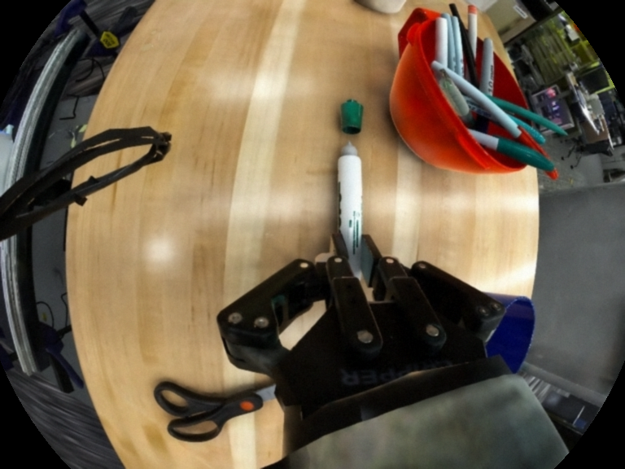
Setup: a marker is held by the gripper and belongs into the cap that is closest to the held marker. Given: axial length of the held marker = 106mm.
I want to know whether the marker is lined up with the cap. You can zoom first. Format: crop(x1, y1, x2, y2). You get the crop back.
crop(300, 110, 400, 210)
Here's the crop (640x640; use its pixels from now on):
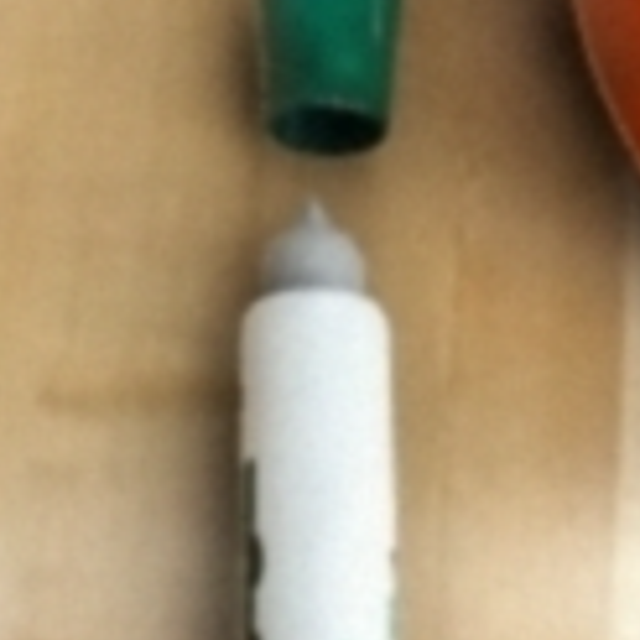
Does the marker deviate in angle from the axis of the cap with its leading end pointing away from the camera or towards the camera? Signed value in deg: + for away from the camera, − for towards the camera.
2
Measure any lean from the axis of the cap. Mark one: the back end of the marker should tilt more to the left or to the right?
left
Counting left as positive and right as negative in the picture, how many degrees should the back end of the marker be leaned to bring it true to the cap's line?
3°
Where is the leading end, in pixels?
[311, 200]
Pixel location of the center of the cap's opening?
[326, 131]
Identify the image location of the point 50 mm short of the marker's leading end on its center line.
[318, 599]
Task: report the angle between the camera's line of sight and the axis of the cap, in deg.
64°
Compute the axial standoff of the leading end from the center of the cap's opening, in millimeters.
9.6 mm
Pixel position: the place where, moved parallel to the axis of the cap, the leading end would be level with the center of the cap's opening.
[313, 130]
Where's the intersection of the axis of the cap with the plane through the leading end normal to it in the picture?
[325, 200]
